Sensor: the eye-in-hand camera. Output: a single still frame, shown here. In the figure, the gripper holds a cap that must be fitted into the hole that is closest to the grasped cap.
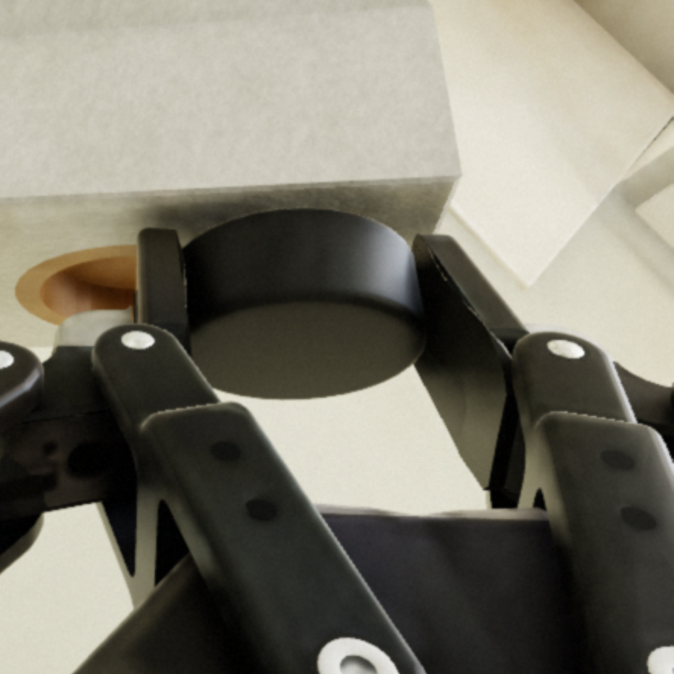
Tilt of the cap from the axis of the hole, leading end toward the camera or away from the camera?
Away
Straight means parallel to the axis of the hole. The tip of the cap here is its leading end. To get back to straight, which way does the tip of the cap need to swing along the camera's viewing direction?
Toward the camera
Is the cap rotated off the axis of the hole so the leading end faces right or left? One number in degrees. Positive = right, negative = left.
0
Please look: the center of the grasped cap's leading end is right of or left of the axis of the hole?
Right
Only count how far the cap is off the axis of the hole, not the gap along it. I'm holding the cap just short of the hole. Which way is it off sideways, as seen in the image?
Right.
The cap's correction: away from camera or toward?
Away from the camera.
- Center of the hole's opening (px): (143, 296)
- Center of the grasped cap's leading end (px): (288, 268)
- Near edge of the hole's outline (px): (134, 255)
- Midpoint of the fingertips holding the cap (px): (286, 287)
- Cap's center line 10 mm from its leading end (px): (293, 318)
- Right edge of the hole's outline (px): (248, 294)
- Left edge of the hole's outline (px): (41, 299)
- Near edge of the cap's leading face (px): (295, 202)
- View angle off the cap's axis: 60°
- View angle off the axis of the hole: 69°
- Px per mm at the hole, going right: 4.7
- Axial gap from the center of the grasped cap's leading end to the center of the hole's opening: 5.0 mm
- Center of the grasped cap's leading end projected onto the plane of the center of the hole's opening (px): (286, 243)
